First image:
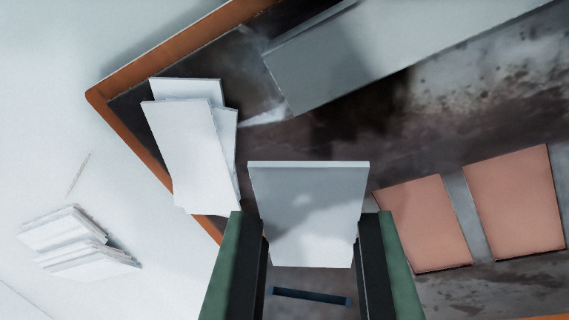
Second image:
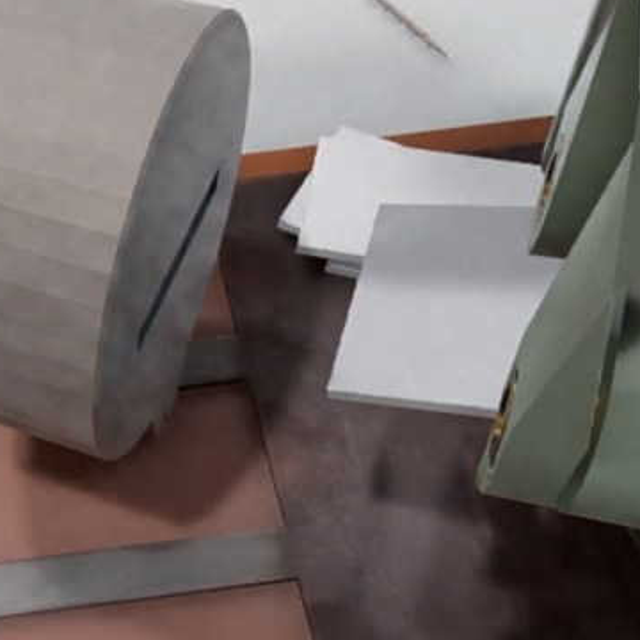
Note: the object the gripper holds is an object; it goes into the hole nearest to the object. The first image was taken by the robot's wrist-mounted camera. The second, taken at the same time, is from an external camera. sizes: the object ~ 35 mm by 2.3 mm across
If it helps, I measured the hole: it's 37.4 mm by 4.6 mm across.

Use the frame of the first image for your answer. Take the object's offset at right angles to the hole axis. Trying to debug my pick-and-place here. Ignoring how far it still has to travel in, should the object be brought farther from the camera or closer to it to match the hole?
Farther
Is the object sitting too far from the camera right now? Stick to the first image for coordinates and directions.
No
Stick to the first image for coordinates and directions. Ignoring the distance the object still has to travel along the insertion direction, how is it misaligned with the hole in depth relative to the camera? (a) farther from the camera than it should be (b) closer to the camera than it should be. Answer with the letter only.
b
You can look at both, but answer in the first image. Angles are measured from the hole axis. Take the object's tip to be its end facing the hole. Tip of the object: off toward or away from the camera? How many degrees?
Away, 15°
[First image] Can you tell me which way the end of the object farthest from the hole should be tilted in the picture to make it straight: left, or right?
Right
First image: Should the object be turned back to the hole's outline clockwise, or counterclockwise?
clockwise
